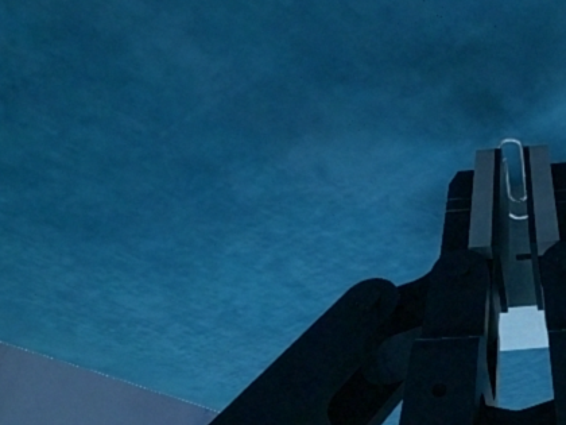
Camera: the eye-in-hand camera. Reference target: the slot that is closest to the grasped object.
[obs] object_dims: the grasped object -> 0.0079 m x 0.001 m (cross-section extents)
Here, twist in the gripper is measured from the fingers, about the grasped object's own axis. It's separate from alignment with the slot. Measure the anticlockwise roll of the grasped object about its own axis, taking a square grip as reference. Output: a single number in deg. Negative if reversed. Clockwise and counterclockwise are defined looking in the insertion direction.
0

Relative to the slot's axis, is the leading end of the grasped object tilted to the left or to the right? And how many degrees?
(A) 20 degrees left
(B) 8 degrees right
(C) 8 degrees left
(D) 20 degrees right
B

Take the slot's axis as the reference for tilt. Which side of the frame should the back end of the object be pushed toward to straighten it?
Right

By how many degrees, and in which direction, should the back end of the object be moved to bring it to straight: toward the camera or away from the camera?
13°, toward the camera

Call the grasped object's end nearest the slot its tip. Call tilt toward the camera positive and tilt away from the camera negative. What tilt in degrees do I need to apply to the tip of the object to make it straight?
-13°

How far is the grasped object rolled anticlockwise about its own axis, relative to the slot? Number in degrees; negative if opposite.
-3

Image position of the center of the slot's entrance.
(530, 256)

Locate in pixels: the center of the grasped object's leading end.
(520, 218)

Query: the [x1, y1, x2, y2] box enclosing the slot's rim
[515, 252, 544, 260]

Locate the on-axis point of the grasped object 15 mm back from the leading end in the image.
(515, 177)

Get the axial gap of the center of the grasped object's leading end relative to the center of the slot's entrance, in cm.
2.12

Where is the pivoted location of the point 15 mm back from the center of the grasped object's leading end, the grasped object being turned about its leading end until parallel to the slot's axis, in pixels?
(522, 187)

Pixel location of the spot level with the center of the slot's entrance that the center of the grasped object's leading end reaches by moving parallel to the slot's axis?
(518, 257)

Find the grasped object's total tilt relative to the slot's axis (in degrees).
15
